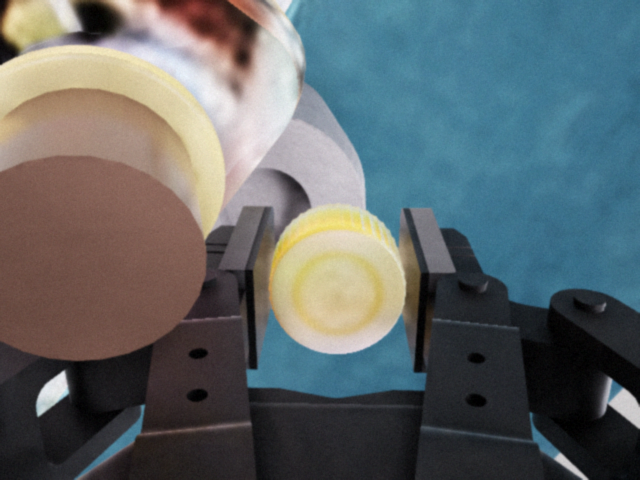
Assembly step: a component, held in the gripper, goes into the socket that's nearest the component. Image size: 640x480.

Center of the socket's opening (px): [265, 213]
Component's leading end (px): [336, 264]
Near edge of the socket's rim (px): [277, 169]
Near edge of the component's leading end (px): [354, 205]
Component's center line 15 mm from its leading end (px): [337, 285]
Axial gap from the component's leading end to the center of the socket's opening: 0.0625 m
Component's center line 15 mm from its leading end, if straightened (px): [333, 288]
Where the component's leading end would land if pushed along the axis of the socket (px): [342, 195]
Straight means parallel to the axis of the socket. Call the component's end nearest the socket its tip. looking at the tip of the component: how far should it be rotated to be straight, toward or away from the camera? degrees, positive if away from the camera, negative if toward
-3.7°
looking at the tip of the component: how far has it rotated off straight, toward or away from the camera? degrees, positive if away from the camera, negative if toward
+3.7°
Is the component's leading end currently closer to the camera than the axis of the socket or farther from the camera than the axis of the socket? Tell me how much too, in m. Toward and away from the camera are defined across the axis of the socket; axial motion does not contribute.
Closer, 0.0137 m
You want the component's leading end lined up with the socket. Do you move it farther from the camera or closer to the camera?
Farther
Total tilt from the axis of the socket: 4.4 degrees
